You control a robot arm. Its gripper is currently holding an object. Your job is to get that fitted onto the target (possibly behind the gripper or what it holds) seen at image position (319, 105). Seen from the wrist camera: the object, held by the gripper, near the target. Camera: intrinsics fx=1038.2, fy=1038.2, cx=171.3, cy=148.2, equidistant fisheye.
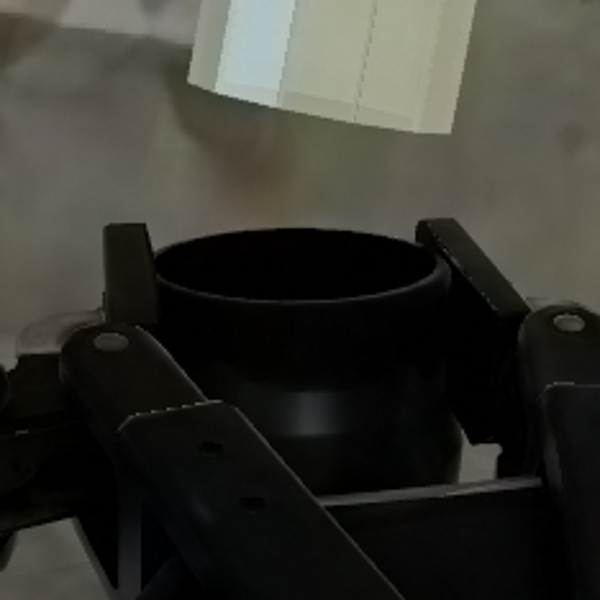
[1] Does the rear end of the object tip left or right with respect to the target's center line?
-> Right
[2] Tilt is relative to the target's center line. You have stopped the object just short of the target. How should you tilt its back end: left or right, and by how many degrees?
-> Left, 11.5°
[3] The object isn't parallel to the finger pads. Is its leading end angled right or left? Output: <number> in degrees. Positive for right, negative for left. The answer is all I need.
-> -1.1
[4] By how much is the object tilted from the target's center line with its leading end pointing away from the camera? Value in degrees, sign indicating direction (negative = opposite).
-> -1.9
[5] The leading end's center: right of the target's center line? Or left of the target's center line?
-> Right
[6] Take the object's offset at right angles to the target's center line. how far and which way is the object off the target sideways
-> 0.9 mm right
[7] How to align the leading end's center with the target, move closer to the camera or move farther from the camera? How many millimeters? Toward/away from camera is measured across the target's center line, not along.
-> Hard to tell from this view: probably between 4.0 mm farther and 25.0 mm farther. I'd look again from closer, or from another side.
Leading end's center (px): (294, 259)
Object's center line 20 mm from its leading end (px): (294, 383)
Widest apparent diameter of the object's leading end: 310 px
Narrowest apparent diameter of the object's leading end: 80 px
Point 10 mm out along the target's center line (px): (307, 168)
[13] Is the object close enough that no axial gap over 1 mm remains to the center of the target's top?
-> No
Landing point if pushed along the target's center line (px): (324, 110)
